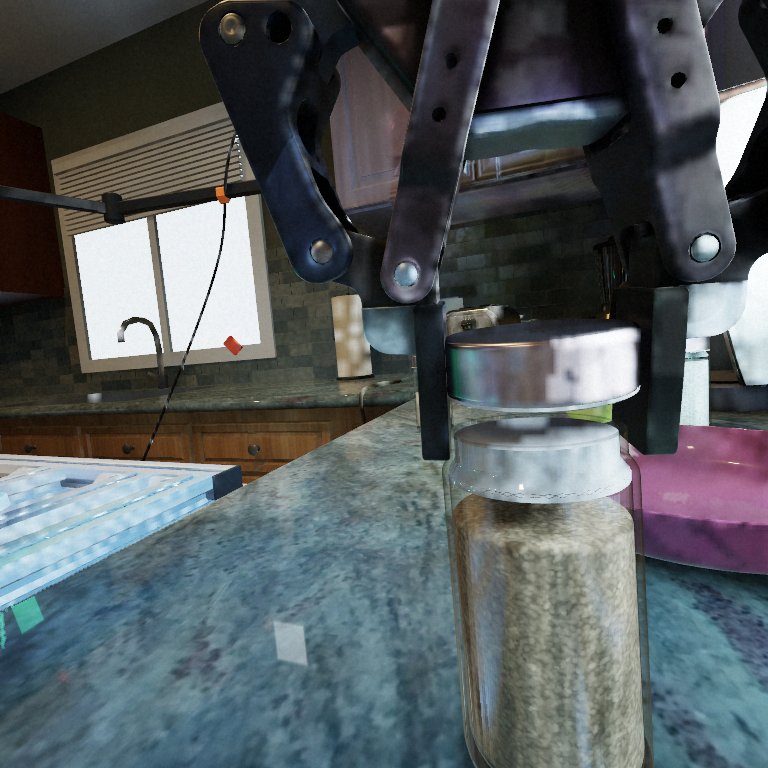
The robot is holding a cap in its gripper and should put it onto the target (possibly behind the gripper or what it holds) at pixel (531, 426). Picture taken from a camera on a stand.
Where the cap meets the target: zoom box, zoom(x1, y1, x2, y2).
zoom(400, 230, 710, 540)
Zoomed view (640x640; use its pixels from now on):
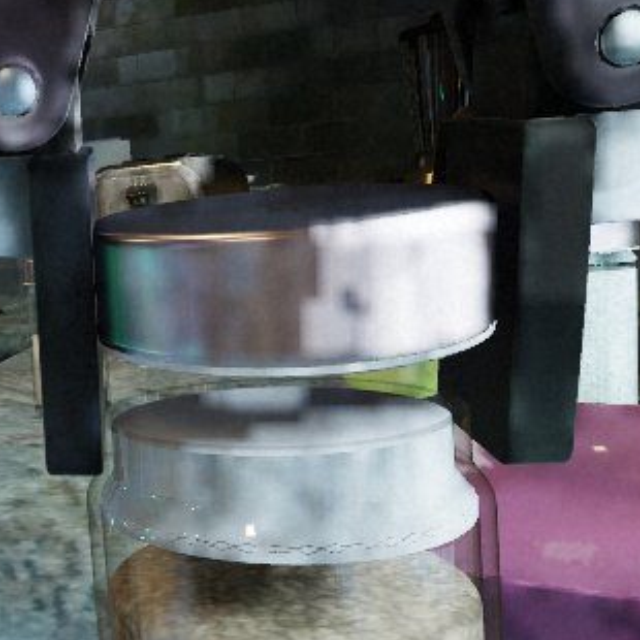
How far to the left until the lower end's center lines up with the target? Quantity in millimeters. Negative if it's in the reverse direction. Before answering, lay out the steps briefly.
Lower end at (280, 326), target at (271, 405)
Gap along the axis ≈ 8.5 mm
Pushed straight on, it lands at (283, 396)
Its miss has a component of 13.0 px to the right
Scale that way ≈ 8.99 px/mm
Offset = 13.0 / 8.99 = 1.4 mm
=> 1.4
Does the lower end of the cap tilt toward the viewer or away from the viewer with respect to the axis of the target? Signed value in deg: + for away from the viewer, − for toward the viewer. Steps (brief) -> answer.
If it were straight, the cap would be seen about 83° from end-on
It's seen about 77° from end-on
Its upper end leans 83 - 77 = 6° toward the viewer, so its lower end points away from the viewer
=> 6
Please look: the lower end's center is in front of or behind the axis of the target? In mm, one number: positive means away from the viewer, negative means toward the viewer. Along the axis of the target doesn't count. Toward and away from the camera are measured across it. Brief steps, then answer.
Lower end at (280, 326), target at (271, 405)
Gap along the axis ≈ 8.5 mm
Pushed straight on, it lands at (283, 396)
Its miss has a component of 8.8 px away from the viewer
Scale that way ≈ 1.68 px/mm
Offset = 8.8 / 1.68 = 5.2 mm
=> 5.2
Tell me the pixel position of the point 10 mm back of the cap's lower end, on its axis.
(276, 243)
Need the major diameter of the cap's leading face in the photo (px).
403 px
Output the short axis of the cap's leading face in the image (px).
90 px
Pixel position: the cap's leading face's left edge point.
(93, 334)
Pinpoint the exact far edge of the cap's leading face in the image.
(277, 290)
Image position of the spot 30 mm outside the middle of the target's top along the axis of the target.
(257, 142)
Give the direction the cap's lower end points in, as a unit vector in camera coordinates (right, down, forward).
[0.11, 0.97, 0.19]
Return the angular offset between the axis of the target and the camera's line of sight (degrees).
78°
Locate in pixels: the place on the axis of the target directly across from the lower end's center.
(267, 332)
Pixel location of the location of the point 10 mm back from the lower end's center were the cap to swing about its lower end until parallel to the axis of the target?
(275, 242)
